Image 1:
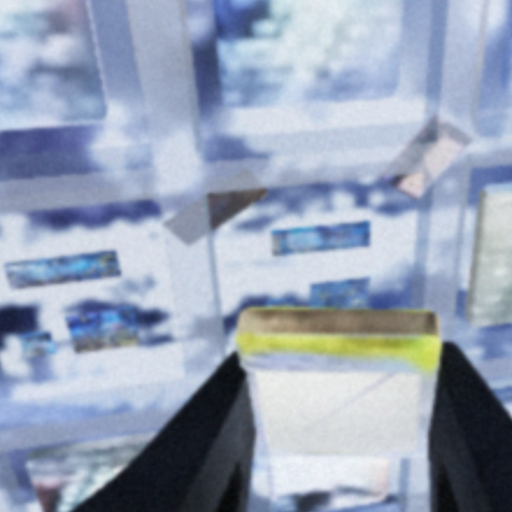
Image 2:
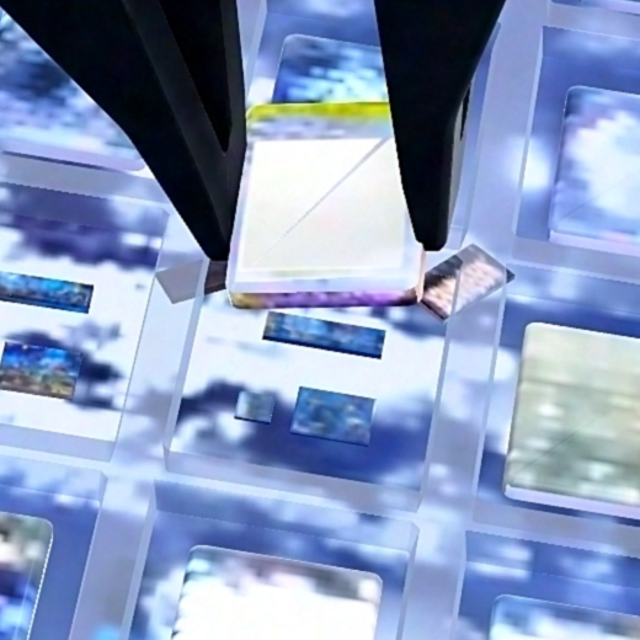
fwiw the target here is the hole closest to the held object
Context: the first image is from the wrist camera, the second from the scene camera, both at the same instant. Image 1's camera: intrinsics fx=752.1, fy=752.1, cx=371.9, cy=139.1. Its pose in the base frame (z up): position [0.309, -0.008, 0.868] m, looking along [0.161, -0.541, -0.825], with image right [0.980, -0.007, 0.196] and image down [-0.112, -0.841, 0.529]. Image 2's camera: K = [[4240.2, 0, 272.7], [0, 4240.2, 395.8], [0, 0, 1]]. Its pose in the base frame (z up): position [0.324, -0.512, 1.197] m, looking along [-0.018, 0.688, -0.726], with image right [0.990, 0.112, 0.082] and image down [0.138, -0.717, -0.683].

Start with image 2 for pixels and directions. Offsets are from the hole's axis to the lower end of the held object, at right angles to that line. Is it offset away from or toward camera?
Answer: Away
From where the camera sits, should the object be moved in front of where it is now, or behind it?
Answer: in front
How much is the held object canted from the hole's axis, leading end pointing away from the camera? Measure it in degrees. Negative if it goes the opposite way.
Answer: 9
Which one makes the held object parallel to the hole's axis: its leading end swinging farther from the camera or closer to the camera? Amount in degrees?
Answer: Closer, 9°
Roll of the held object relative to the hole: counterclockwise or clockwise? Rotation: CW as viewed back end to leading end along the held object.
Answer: Counterclockwise
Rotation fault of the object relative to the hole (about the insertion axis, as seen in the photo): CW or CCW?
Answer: CCW
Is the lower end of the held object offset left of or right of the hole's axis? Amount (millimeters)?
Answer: Right, 0.2 mm
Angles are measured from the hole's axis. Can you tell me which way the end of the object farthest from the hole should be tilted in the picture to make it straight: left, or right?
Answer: Right
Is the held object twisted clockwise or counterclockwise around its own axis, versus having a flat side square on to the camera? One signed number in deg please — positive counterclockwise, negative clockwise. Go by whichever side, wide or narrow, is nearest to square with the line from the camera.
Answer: -15
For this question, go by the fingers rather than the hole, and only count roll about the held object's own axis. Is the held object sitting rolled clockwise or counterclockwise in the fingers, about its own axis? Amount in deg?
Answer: Counterclockwise, 3°
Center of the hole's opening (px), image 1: (322, 292)
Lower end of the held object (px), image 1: (343, 371)
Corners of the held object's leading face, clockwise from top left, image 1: (238, 303), (440, 305), (430, 427), (264, 425)
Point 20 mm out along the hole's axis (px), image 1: (341, 385)
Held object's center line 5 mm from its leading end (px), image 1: (341, 403)
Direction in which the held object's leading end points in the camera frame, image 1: [0.02, -0.67, 0.74]
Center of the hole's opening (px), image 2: (316, 350)
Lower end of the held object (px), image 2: (335, 215)
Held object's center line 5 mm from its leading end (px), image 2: (330, 192)
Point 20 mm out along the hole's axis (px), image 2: (329, 248)
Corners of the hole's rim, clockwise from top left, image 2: (212, 215), (464, 256), (426, 492), (160, 449)
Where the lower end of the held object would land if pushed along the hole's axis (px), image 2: (321, 325)
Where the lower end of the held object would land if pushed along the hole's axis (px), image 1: (322, 270)
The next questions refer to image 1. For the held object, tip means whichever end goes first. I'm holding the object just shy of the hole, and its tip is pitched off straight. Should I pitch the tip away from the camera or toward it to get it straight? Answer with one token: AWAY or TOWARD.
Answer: AWAY
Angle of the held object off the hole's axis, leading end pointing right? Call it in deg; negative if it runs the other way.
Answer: 13
